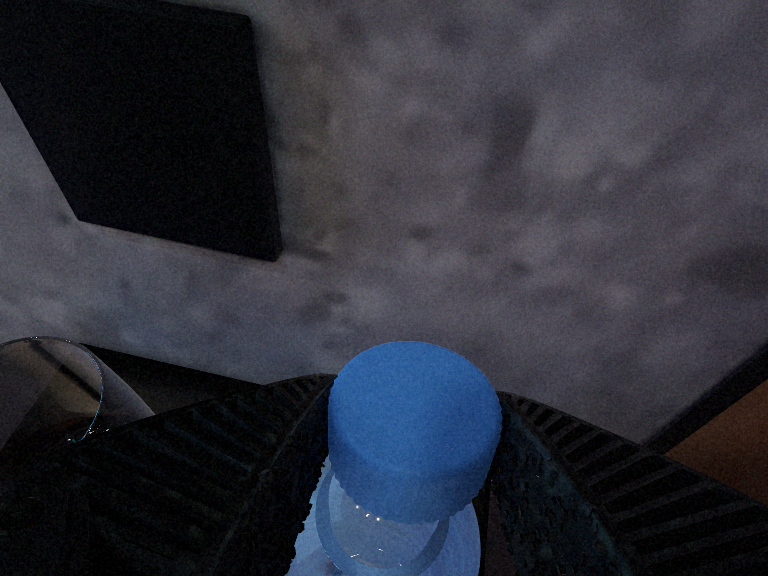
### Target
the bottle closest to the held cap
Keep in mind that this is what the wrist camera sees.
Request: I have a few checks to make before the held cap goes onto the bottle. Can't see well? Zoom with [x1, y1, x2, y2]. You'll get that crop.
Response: [240, 246, 570, 576]
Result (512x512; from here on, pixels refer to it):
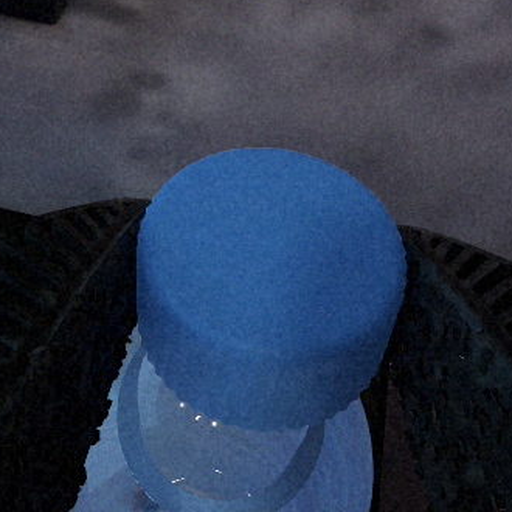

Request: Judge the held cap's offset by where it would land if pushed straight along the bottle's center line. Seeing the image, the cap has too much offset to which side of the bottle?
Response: The right

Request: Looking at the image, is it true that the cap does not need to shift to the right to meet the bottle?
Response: Yes
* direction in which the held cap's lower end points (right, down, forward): [-0.07, 0.79, 0.61]
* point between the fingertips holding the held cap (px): (262, 249)
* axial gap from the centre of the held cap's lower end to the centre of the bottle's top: 22.6 mm

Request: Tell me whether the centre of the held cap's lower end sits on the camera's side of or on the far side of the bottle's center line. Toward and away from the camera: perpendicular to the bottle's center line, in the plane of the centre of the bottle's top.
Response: far side

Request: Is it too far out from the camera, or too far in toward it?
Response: Too far out from the camera, 3.2 mm.

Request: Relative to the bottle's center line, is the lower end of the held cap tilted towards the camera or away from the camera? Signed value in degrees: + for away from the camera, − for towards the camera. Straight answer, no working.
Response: -14
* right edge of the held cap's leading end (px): (385, 340)
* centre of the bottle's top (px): (226, 387)
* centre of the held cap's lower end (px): (261, 310)
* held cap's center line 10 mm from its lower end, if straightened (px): (269, 277)
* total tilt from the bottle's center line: 14°
